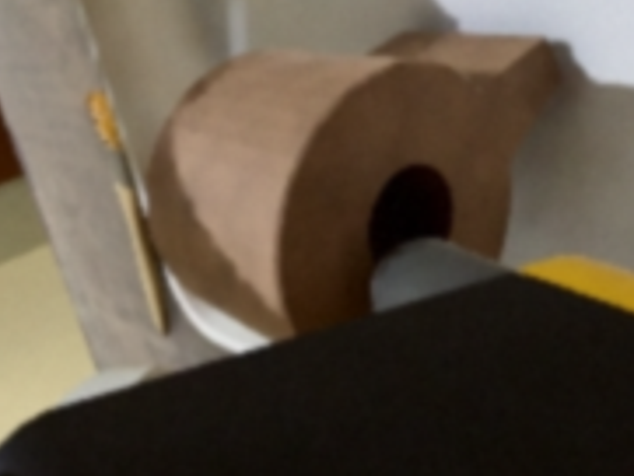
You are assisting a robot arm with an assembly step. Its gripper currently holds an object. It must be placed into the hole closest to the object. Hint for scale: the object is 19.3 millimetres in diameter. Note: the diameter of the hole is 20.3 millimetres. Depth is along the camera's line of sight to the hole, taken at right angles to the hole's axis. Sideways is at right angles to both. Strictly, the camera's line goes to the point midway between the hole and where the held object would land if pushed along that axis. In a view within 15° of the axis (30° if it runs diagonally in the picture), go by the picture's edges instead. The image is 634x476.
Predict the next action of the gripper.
Swing the object's back end 7 deg up in the image and 12 deg away from the camera, pivoting on its leading end. Move the object 9 mm up in the image. Then guide it straight in.
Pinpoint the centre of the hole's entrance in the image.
[413, 222]
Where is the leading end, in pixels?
[401, 278]
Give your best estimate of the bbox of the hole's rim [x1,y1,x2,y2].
[368, 163, 452, 281]
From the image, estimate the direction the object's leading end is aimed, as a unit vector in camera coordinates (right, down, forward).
[-0.52, -0.12, 0.84]
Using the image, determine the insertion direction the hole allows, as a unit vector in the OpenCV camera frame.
[-0.71, -0.10, 0.70]
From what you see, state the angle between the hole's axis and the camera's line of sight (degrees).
48 deg
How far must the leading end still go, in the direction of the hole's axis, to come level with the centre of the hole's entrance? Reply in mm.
1 mm
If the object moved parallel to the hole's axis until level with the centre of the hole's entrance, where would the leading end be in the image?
[396, 276]
